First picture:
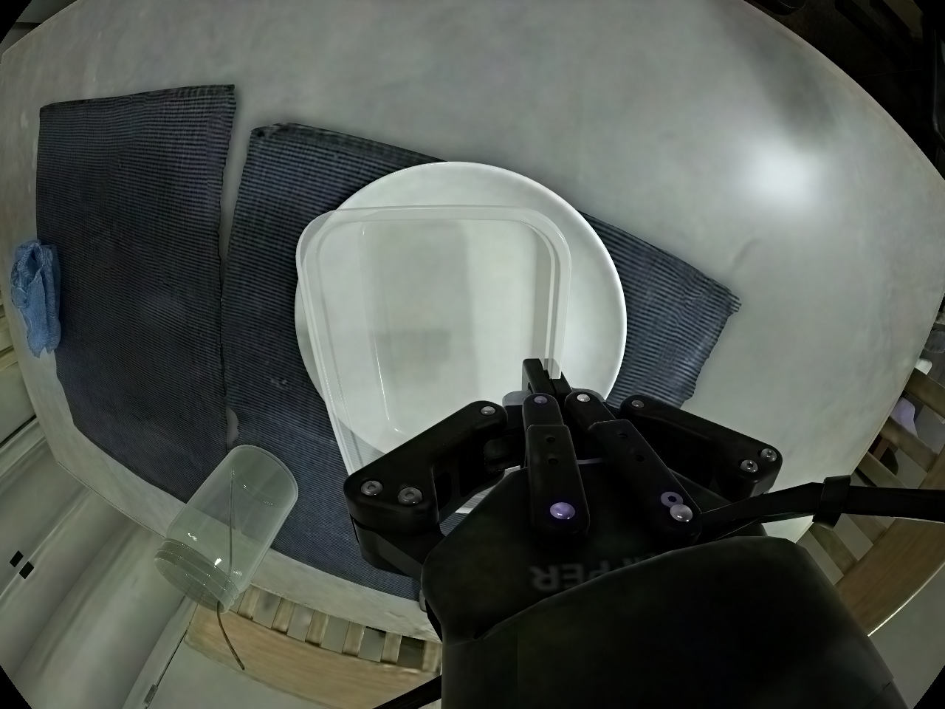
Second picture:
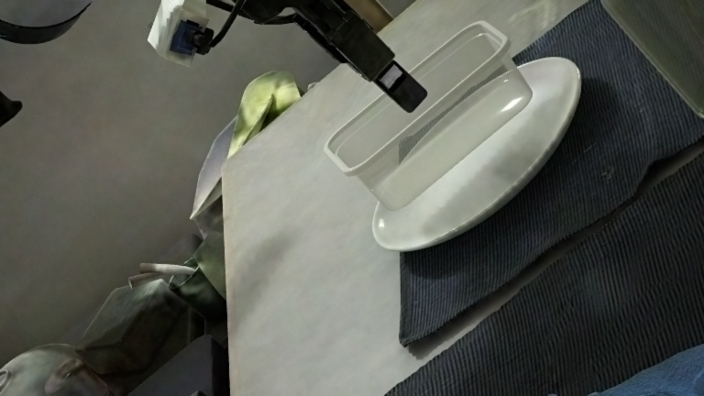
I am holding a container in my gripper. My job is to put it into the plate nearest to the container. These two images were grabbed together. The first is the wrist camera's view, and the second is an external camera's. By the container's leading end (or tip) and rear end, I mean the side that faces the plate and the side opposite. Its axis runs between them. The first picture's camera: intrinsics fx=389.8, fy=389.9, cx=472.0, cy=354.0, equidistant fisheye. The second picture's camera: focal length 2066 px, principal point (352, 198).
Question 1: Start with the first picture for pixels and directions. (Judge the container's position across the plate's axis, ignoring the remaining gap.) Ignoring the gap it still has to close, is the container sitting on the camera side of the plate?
Yes
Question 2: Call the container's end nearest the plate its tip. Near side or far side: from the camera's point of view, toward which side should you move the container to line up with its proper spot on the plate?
Far side
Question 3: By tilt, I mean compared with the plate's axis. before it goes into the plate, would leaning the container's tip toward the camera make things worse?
yes
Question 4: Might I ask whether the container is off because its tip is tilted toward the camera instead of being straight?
Yes
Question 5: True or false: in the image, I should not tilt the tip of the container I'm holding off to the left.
True
